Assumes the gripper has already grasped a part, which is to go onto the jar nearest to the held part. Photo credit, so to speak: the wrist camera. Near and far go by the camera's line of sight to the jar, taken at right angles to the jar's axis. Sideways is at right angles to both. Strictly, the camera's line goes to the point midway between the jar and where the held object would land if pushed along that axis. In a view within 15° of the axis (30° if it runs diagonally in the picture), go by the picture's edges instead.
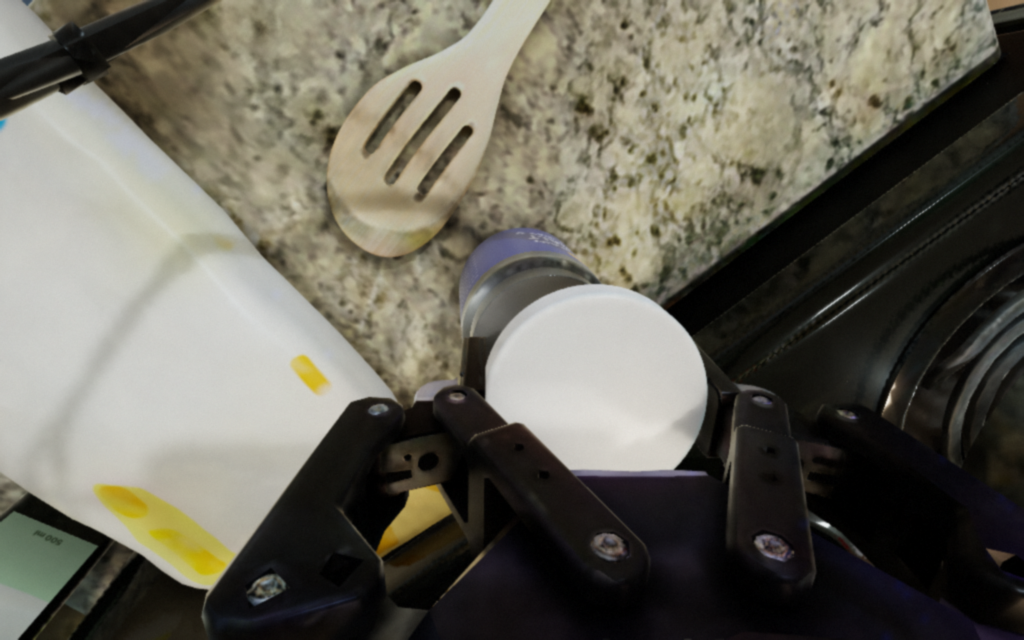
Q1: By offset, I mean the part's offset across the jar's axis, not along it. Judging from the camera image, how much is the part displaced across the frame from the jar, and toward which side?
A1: 6.0 mm toward the right

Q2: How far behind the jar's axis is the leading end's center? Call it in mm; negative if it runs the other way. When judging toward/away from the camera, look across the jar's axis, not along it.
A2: -0.1

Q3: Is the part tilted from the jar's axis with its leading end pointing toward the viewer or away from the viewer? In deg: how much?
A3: 7 degrees away

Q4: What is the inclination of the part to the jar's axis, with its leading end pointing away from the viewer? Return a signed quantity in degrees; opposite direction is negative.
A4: 7
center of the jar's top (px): (548, 350)
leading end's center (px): (589, 390)
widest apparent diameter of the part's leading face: 214 px
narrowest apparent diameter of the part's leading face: 197 px
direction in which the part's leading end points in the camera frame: [-0.06, -0.26, 0.96]
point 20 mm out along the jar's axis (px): (559, 374)
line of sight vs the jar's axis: 27 degrees
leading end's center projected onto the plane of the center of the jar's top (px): (562, 342)
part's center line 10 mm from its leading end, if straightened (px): (599, 407)
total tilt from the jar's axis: 7 degrees
